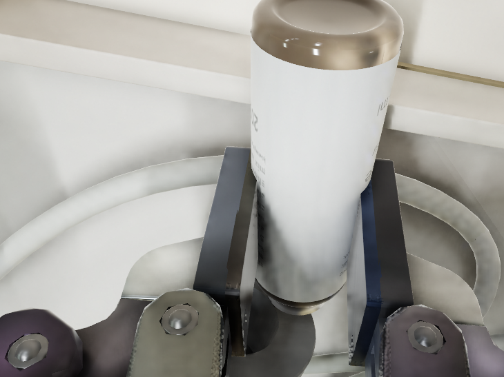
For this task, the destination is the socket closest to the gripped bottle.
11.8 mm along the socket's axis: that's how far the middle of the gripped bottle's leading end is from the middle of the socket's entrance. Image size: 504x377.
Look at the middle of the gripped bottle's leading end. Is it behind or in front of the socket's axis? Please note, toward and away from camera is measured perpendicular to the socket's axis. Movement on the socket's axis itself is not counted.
behind

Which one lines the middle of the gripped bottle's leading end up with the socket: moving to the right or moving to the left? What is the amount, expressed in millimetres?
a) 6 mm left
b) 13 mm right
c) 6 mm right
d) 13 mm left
d

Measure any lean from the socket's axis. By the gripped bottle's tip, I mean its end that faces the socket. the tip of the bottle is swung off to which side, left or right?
right

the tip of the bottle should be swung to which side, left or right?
left

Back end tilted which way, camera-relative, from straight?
Toward the camera.

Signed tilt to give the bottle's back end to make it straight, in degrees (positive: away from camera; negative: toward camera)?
+11°

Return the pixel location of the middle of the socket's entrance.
(232, 314)

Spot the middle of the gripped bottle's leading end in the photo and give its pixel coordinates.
(297, 290)

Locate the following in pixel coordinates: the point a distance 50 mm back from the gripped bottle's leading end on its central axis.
(315, 123)

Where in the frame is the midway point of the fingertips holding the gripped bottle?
(307, 189)

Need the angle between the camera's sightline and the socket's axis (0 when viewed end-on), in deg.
42°

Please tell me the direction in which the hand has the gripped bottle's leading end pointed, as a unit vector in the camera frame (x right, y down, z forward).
[-0.06, 0.67, 0.74]

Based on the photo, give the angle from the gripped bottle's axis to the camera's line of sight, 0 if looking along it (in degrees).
38°

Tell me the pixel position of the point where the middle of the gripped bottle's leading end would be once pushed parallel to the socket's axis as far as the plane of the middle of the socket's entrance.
(283, 318)

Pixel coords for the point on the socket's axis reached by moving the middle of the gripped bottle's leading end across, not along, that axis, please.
(243, 284)

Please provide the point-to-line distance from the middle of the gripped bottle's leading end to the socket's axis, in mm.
15 mm
